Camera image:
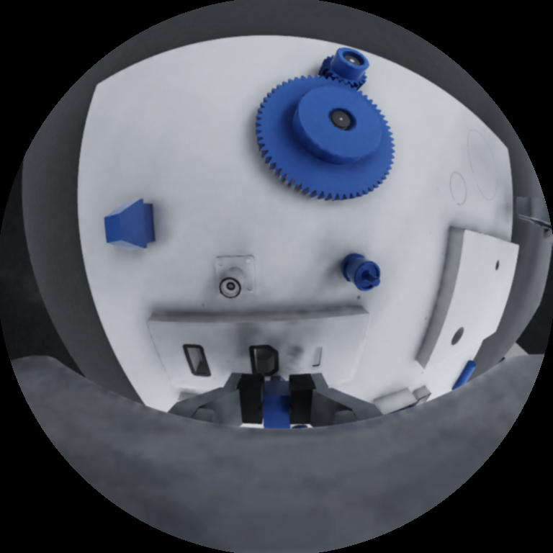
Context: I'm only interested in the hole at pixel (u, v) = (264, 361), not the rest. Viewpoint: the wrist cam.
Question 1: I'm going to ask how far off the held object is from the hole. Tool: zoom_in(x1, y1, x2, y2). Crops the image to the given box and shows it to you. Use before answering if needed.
zoom_in(230, 310, 380, 460)
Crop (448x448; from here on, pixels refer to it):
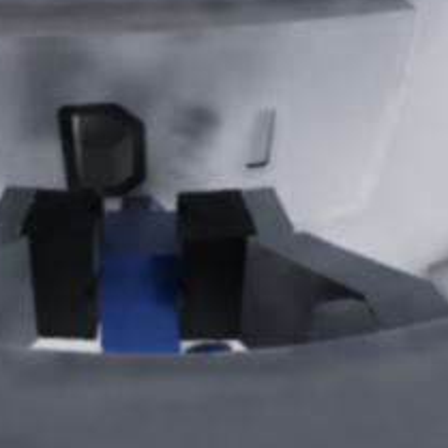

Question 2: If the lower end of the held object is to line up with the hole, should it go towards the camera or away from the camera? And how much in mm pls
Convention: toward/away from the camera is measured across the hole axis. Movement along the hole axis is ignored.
towards, 19 mm

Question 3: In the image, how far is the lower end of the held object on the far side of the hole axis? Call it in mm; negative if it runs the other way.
19

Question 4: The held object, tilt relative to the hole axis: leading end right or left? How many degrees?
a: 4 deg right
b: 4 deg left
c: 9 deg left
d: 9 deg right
a

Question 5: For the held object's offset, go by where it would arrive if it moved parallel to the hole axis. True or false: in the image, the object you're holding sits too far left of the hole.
False

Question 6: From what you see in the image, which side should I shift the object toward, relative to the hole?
The left

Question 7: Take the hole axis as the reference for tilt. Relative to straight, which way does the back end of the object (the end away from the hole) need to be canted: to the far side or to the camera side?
Far side

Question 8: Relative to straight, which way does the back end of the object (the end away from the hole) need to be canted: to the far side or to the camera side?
Far side
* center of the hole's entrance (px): (103, 154)
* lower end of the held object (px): (144, 237)
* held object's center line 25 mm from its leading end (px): (141, 307)
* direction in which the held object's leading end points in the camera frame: [0.02, 0.12, 0.99]
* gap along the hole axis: 4 mm
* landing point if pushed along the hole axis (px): (142, 221)
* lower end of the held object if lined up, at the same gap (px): (104, 170)
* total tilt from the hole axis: 25 deg
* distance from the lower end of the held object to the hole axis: 20 mm
